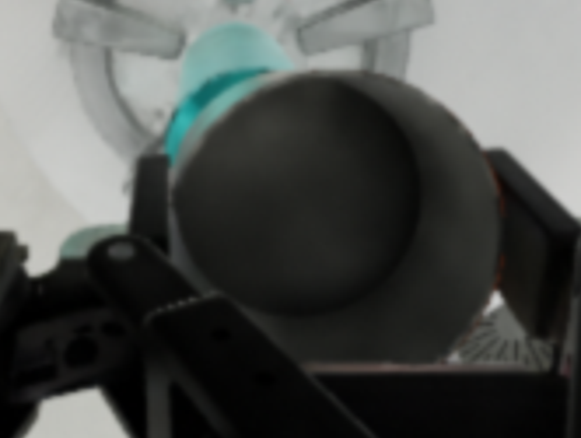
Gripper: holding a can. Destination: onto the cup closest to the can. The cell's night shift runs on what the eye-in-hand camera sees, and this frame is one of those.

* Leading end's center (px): (292, 192)
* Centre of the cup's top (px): (250, 151)
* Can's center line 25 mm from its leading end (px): (308, 210)
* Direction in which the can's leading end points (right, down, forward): [0.04, -0.10, 0.99]
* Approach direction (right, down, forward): [0.04, -0.41, 0.91]
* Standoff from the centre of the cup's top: 1.27 cm
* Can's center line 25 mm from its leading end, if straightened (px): (306, 242)
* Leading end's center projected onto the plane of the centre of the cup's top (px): (286, 171)
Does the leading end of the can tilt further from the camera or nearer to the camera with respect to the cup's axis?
Further
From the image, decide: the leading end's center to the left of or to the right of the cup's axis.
Right
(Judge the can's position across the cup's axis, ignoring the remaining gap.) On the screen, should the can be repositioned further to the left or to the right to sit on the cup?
It should be repositioned further to the left.
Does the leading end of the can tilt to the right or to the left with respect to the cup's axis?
Left
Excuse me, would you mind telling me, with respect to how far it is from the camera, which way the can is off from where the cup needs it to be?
Too far from the camera
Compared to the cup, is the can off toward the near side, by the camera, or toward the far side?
Toward the far side, 8.7 mm.
